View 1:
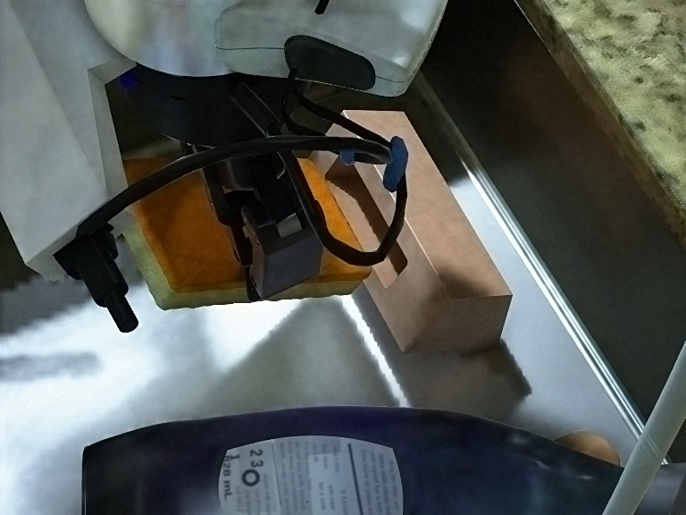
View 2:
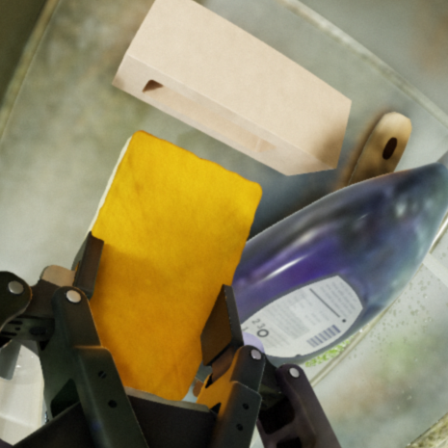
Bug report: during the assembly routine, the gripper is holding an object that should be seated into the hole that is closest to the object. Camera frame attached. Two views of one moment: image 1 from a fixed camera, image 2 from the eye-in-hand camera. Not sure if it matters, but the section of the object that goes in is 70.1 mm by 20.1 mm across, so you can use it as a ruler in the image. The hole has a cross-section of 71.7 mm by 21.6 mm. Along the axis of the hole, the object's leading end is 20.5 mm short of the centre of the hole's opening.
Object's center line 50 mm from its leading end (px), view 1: x=253, y=228
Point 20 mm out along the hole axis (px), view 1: x=333, y=219
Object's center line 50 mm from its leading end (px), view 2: x=161, y=258
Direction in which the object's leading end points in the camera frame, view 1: [0.73, -0.04, 0.68]
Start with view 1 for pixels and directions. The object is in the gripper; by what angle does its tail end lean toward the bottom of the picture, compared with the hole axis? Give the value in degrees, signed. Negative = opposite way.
0
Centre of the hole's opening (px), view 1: x=364, y=218
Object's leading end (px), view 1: x=334, y=225
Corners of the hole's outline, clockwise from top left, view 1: x=344, y=147, x=409, y=262, x=385, y=290, x=322, y=176
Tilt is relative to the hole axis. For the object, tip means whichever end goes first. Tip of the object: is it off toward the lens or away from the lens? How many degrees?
Away from the lens, 2°
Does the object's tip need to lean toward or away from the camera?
It needs to lean toward the camera.
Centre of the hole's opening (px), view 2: x=209, y=119
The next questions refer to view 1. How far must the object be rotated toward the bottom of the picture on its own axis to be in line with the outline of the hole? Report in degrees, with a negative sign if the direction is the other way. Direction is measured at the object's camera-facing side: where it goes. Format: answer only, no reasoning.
-2
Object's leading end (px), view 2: x=198, y=159
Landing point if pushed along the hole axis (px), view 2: x=213, y=122
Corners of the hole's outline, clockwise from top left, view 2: x=150, y=78, x=278, y=147, x=257, y=153, x=140, y=91
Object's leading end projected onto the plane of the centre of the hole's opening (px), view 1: x=366, y=224
